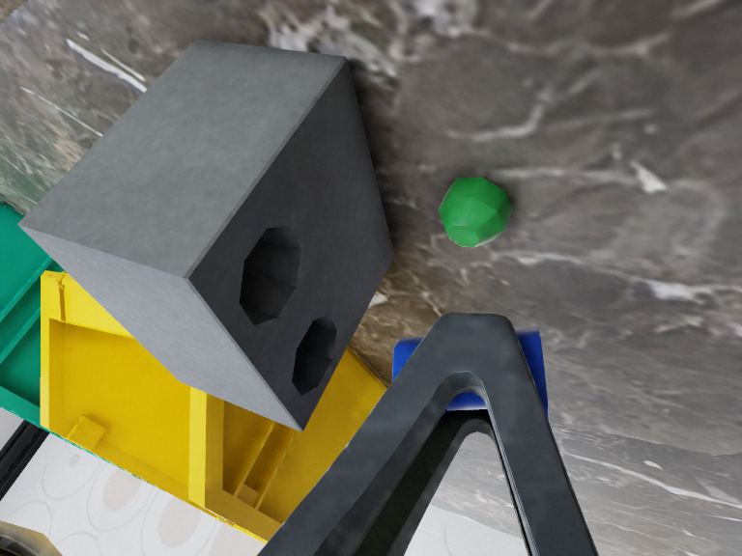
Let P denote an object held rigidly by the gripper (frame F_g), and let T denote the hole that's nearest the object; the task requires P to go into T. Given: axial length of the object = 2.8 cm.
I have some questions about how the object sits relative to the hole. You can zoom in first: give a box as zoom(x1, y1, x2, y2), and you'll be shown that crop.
zoom(170, 136, 590, 556)
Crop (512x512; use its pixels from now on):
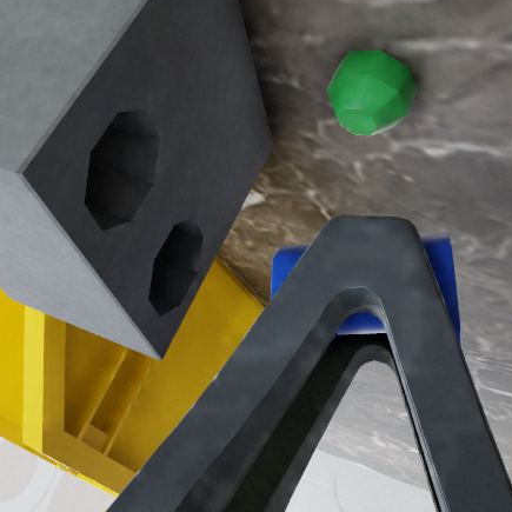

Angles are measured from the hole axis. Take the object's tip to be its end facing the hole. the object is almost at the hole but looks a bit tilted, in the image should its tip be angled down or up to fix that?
its tip should be angled up.

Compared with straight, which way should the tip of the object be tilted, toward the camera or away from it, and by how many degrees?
Away from the camera, 3°

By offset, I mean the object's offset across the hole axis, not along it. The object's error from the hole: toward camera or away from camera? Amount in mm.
Toward camera, 5.3 mm.

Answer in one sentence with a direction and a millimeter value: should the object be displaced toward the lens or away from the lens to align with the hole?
It should be displaced 5.3 mm away from the lens.

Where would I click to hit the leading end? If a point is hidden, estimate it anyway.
[282, 300]

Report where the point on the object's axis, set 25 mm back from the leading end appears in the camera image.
[435, 292]

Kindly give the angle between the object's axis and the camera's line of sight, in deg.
78°

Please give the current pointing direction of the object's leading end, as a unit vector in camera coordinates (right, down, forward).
[-0.96, 0.10, 0.25]

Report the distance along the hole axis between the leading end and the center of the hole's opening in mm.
23.0 mm

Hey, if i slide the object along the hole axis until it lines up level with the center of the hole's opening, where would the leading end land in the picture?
[166, 260]

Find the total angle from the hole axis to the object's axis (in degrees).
22°

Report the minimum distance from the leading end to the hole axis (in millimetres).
5.3 mm
